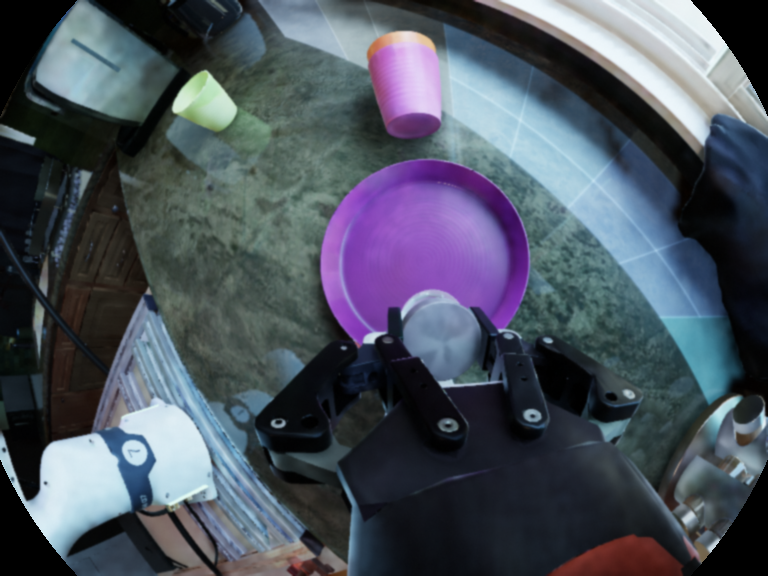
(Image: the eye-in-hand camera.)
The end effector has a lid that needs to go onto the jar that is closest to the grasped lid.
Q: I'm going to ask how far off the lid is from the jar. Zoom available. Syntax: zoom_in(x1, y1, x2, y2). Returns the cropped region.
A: zoom_in(390, 250, 550, 410)
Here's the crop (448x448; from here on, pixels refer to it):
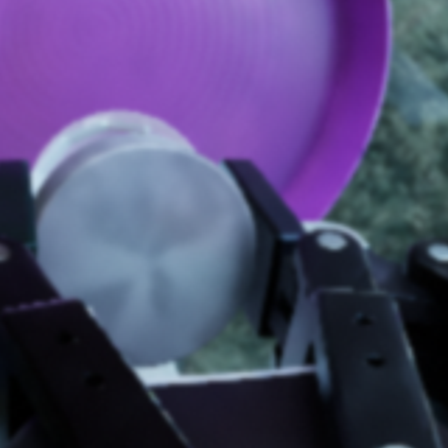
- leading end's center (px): [131, 240]
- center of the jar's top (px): [112, 208]
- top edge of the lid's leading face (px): [134, 133]
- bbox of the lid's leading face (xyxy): [24, 133, 234, 340]
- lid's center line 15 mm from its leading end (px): [146, 260]
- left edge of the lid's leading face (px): [23, 246]
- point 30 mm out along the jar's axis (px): [96, 214]
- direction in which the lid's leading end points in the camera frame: [0.00, -0.09, 1.00]
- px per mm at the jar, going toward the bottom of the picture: 4.8
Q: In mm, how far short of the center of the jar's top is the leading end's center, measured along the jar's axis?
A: Unclear from nearly end-on: roughly 0 to 11 mm. A side view would help.
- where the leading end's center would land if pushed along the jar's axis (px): [134, 237]
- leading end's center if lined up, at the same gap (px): [108, 209]
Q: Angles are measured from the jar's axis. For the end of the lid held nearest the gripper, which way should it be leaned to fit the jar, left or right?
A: left
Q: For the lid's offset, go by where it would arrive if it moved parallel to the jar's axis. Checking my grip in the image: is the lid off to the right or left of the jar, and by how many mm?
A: Right, 4.6 mm
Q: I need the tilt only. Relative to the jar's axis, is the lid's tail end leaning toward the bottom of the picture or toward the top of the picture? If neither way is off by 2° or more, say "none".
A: down
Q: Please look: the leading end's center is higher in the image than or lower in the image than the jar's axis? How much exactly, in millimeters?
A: lower, 6.2 mm
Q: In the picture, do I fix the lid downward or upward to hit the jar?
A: Fix it upward in the picture.
